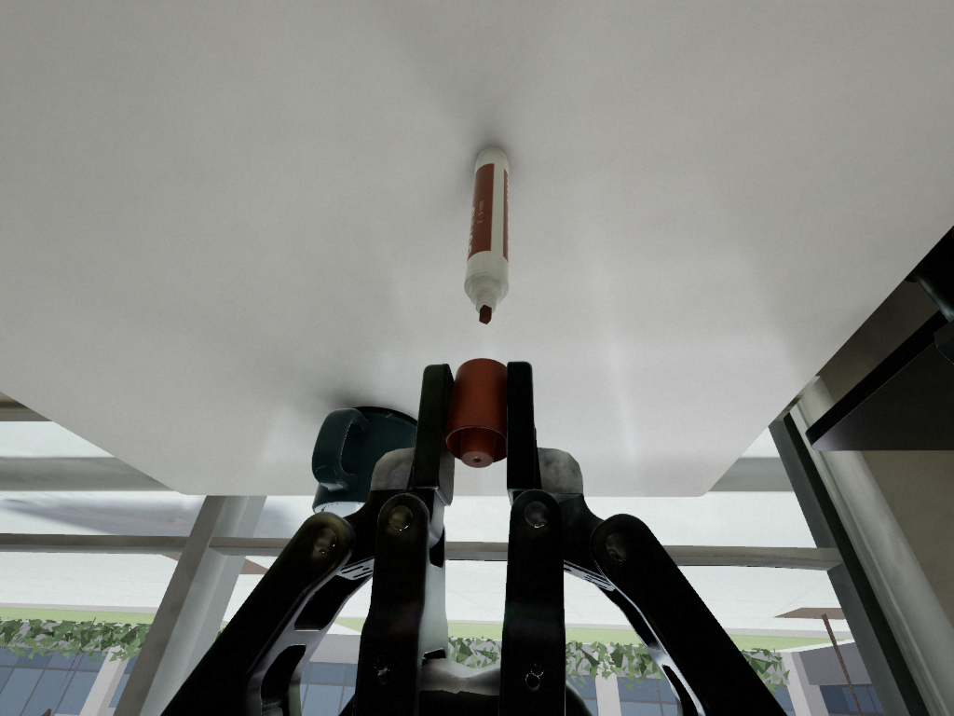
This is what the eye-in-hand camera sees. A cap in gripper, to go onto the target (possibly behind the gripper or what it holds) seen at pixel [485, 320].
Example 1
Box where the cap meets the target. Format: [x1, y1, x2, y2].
[340, 230, 600, 490]
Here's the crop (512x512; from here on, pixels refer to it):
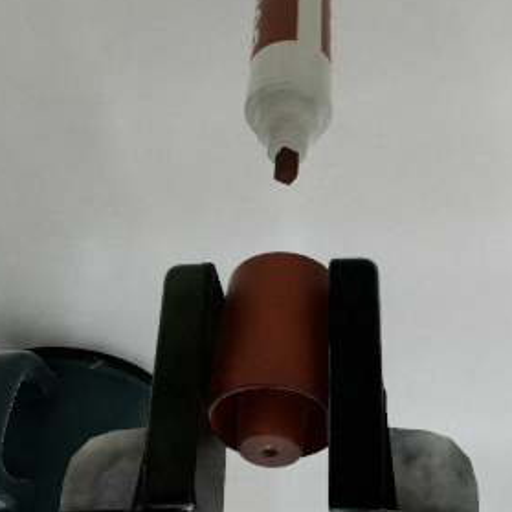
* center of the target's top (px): (285, 178)
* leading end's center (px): (283, 289)
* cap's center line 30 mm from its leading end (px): (269, 450)
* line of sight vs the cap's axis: 48°
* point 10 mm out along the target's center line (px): (284, 219)
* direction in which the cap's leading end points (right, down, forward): [0.08, -0.71, 0.70]

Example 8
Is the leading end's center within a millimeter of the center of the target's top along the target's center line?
no
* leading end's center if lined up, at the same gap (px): (280, 307)
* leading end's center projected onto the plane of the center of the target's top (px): (289, 159)

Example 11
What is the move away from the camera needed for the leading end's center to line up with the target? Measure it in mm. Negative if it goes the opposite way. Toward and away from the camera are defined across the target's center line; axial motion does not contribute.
5.3

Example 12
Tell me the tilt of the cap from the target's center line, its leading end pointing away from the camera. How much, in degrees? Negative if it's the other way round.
7
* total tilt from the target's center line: 7°
